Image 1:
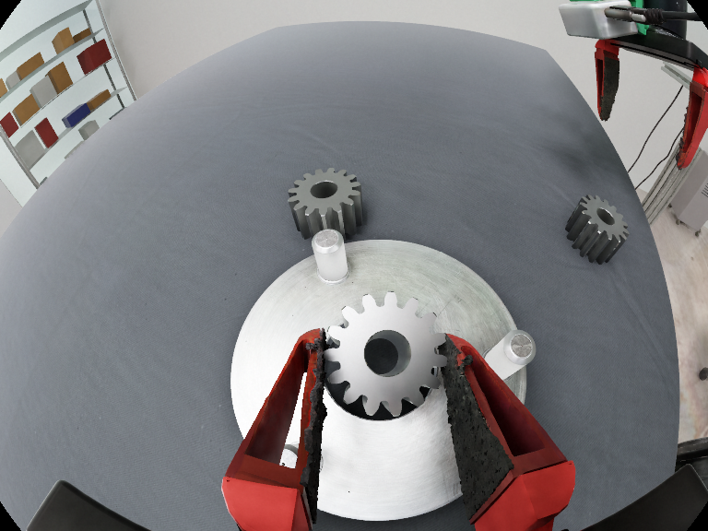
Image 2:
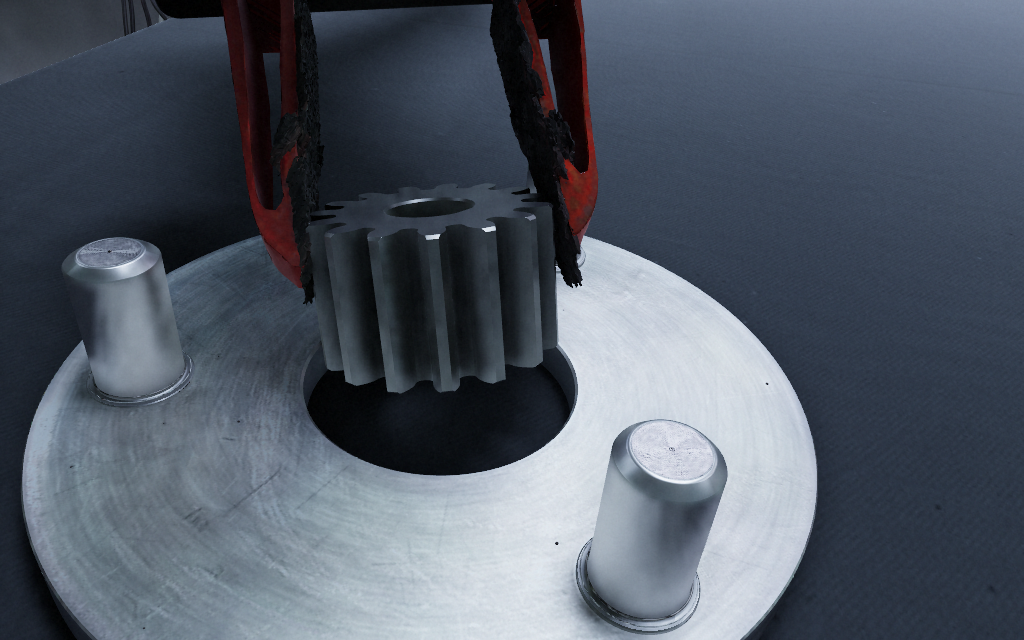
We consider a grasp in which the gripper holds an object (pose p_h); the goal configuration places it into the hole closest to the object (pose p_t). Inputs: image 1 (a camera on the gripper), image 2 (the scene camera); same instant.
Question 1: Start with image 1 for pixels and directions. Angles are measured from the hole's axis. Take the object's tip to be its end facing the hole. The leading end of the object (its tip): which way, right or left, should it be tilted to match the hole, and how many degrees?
Right, 5.7°

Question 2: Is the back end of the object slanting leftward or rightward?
It slants rightward.

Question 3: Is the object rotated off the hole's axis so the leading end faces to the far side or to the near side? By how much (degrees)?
far side, 14.6°

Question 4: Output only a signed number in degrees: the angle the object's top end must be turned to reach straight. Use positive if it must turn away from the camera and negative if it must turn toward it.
14.6
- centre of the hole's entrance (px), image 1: (379, 362)
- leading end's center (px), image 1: (379, 356)
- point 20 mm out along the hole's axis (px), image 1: (380, 347)
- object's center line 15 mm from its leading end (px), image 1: (384, 354)
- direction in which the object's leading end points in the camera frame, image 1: [-0.02, 0.34, 0.94]
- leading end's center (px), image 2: (442, 343)
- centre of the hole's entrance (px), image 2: (441, 374)
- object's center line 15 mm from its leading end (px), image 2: (435, 264)
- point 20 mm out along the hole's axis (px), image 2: (444, 284)
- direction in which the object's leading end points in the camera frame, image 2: [0.06, 0.93, 0.35]
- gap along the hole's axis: 7.7 mm
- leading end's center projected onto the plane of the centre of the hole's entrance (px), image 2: (441, 376)
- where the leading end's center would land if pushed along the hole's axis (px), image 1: (379, 361)
